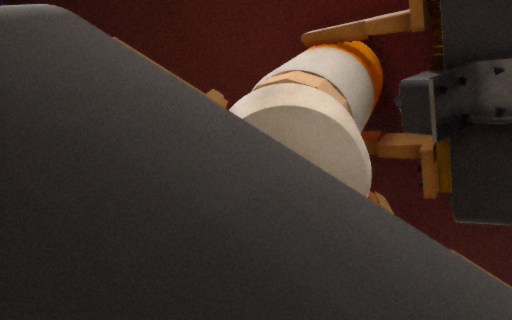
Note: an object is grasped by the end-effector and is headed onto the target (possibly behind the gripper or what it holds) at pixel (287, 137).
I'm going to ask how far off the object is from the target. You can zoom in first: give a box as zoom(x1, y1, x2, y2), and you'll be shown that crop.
zoom(190, 0, 460, 270)
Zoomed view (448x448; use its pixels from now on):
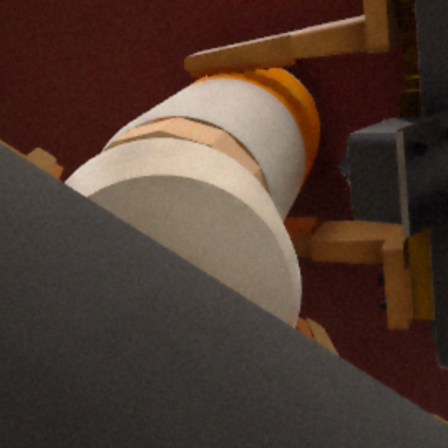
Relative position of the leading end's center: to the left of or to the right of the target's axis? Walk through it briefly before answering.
Leading end at (161, 261), target at (161, 228)
Gap along the axis ≈ 33.6 mm
Pushed straight on, it lands at (198, 216)
Its miss has a component of 36.4 px to the right
Scale that way ≈ 4.04 px/mm
Offset = 36.4 / 4.04 = 9.0 mm
Answer: right
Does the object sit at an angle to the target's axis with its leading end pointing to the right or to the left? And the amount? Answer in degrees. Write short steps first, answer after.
Leading end at (161, 261)
10 mm back along its center line: (160, 277)
If it were straight, that would be at (147, 277)
The difference has a component of 12.9 px to the right
At about 4.95 px/mm, that's 12.9 / 4.95 = 2.6 mm
Its rear end leans asin(2.6 / 10) = 15° that way, so its leading end points to the left
Answer: left, 15 degrees
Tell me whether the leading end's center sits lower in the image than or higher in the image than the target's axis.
higher
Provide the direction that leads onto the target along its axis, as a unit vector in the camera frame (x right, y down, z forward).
[0.31, -0.33, 0.89]
